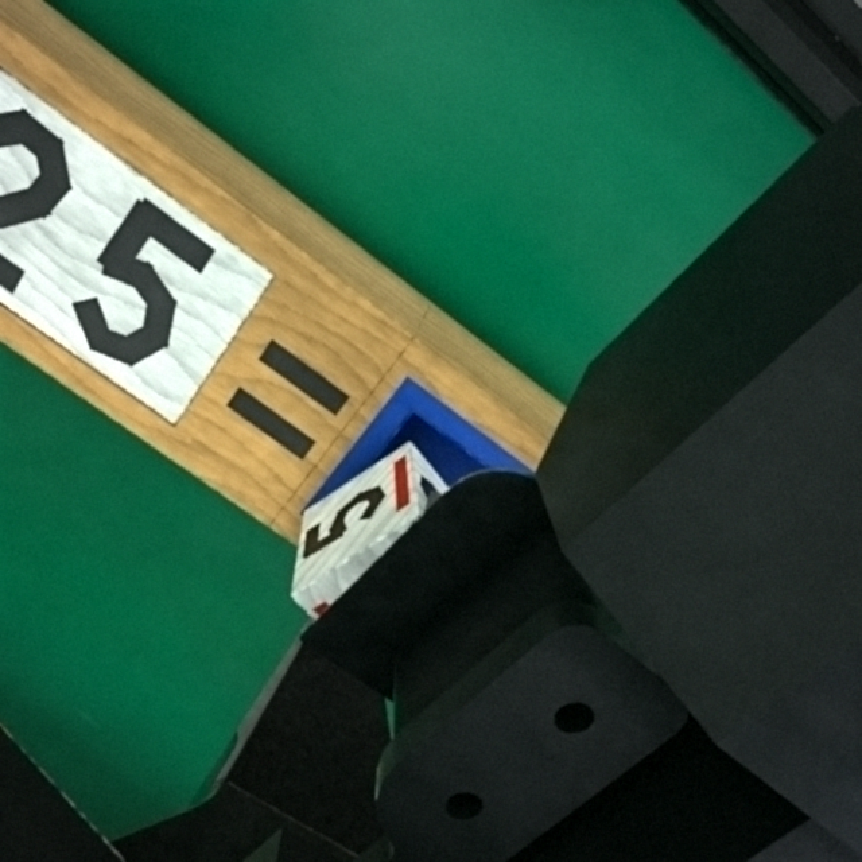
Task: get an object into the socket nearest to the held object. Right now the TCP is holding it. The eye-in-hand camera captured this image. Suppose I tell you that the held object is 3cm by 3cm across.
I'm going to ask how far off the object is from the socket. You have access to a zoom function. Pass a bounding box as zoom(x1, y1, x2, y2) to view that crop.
zoom(230, 290, 630, 690)
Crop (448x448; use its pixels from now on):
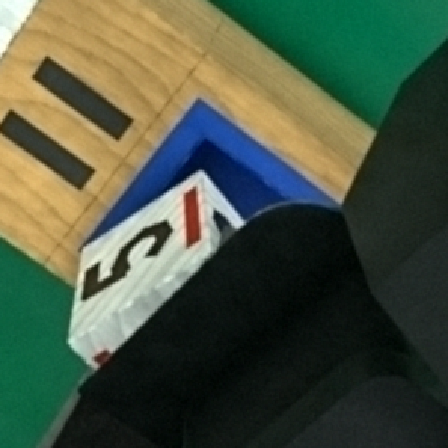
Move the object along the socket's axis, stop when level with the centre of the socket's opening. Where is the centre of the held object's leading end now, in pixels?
(188, 247)
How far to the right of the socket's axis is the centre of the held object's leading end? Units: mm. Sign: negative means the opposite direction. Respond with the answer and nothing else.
-5.9
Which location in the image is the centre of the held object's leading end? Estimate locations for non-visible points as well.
(185, 259)
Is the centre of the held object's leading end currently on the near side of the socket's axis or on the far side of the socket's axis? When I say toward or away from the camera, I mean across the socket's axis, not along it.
Far side
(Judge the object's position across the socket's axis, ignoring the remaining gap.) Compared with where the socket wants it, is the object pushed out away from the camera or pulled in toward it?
Pushed out
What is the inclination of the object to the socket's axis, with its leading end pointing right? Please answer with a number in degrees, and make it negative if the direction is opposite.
-10
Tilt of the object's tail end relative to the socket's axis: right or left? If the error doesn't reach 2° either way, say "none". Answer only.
Right
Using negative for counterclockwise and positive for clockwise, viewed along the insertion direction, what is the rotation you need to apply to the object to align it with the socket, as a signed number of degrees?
-18°
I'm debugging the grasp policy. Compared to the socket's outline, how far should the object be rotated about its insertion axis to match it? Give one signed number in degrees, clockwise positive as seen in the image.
-18°
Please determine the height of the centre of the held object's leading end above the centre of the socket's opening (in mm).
5.7
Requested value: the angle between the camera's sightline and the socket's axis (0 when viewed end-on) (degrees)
25
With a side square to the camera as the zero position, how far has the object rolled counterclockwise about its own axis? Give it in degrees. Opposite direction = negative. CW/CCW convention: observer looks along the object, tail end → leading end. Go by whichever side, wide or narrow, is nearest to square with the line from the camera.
34
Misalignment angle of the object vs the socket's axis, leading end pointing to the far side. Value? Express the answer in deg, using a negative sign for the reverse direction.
-4
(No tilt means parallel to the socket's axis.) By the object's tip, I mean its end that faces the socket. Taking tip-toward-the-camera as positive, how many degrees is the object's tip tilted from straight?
4 degrees
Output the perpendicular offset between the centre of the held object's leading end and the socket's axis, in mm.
7.2
